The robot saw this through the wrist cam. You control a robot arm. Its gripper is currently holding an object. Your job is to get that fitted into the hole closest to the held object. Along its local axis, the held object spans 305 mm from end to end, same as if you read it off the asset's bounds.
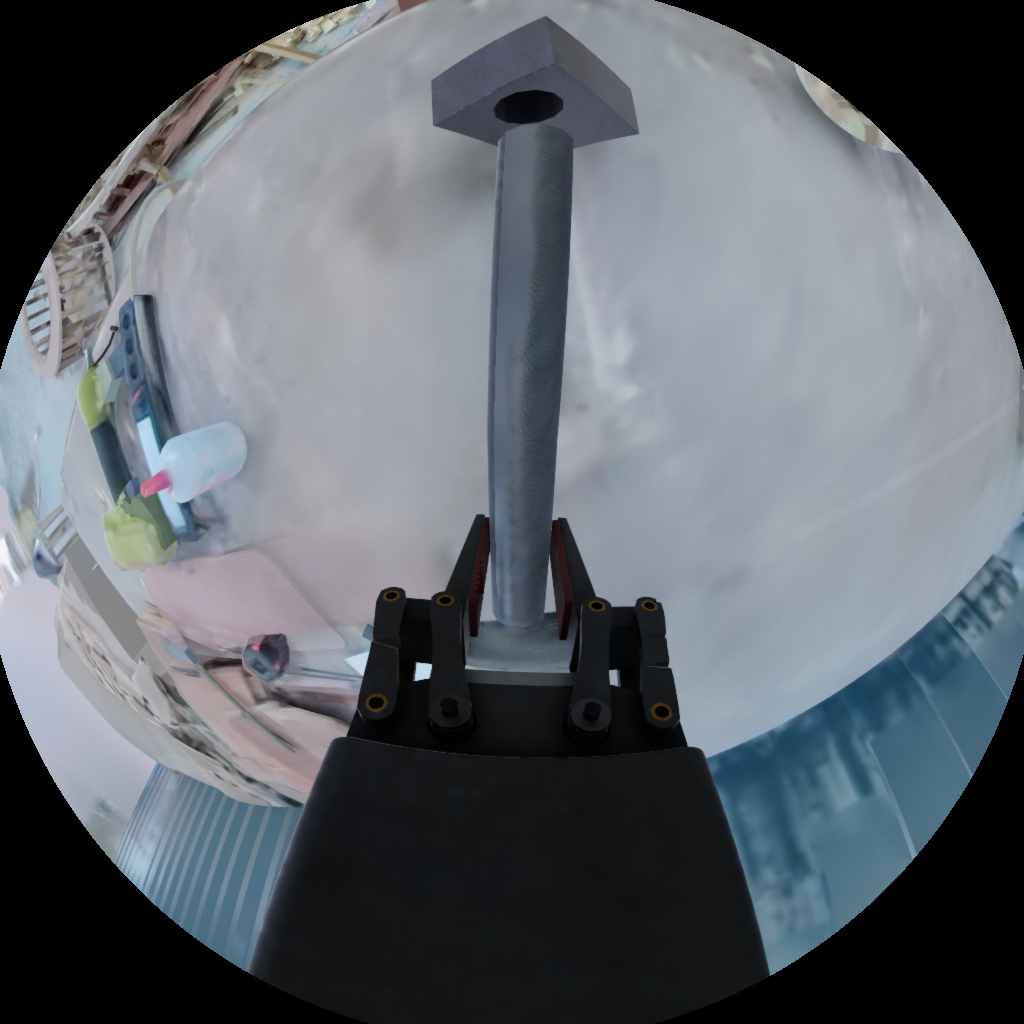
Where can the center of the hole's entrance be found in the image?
(528, 108)
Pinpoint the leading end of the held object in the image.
(535, 142)
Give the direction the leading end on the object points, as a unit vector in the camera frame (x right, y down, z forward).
[0.03, -0.91, -0.41]
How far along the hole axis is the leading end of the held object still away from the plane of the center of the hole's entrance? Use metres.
0.0373 m
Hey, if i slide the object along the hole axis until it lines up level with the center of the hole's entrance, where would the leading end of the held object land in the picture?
(529, 90)
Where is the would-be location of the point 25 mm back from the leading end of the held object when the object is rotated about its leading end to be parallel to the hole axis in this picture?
(539, 183)
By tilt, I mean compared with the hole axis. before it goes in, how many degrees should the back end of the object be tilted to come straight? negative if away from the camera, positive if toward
-5.0°
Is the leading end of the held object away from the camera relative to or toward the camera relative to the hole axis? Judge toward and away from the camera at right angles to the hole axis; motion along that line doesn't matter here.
Toward
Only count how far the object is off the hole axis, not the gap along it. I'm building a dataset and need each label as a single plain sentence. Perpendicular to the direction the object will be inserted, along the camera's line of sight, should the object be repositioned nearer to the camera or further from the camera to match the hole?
It should be repositioned further from the camera.
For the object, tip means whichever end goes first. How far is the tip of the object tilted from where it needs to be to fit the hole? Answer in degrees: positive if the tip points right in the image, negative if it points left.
+5.4°
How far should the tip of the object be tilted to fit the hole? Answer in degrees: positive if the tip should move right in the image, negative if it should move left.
-5.4°
